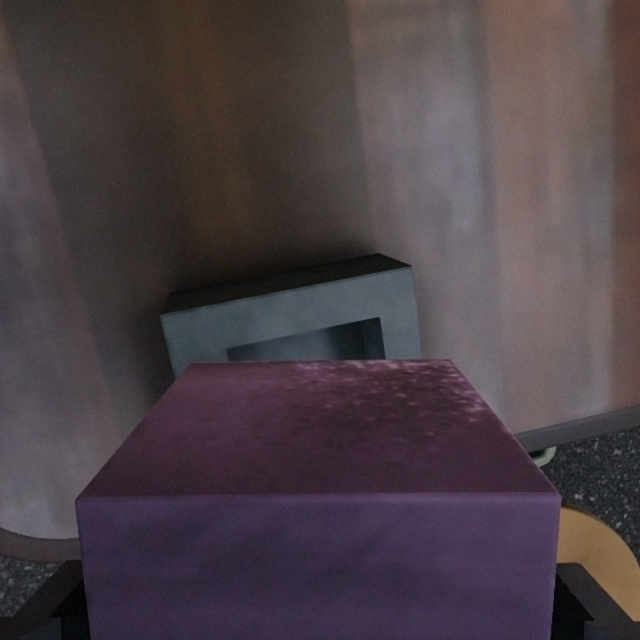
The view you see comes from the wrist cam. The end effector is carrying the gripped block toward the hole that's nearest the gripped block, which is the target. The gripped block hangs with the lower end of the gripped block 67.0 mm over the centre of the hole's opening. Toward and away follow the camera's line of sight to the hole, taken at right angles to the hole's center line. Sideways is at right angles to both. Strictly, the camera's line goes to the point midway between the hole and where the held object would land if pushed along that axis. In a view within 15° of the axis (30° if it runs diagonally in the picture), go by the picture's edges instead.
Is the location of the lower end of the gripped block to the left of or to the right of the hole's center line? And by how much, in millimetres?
5.3 mm left
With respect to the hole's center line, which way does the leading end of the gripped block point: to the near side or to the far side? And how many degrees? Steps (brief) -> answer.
Leading end at [322, 480]
30 mm back along its center line: [320, 584]
If it were straight, that would be at [360, 585]
The difference has a component of 14.7 px to the near side
At about 5.8 px/mm, that's 14.7 / 5.8 = 2.5 mm
Its rear end leans asin(2.5 / 30) = 5° that way, so its leading end points to the far side
So: 5° to the far side
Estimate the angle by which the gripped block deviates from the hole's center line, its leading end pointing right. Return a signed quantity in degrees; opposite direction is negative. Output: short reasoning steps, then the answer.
Leading end at [322, 480]
30 mm back along its center line: [320, 584]
If it were straight, that would be at [360, 585]
The difference has a component of 36.6 px left
At about 7.01 px/mm, that's 36.6 / 7.01 = 5.2 mm
Its rear end leans asin(5.2 / 30) = 10° that way, so its leading end points right
So: 10
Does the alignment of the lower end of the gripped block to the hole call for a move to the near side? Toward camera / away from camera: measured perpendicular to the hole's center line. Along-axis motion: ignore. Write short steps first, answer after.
Leading end at [322, 480], hole at [315, 407]
Gap along the axis ≈ 67.0 mm
Pushed straight in, it lands at [283, 373]
Its miss has a component of 44.0 px to the near side
Scale that way ≈ 2.92 px/mm
Offset = 44.0 / 2.92 = 15.1 mm
So: No
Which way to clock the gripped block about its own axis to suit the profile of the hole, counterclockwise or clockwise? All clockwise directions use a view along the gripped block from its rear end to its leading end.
Counterclockwise
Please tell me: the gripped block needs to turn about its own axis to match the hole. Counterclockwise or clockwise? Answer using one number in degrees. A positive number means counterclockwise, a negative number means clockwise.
8
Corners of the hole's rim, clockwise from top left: [221, 349], [380, 316], [399, 459], [253, 495]
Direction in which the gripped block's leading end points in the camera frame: [0.01, -0.21, 0.98]
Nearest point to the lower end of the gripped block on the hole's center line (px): [371, 530]
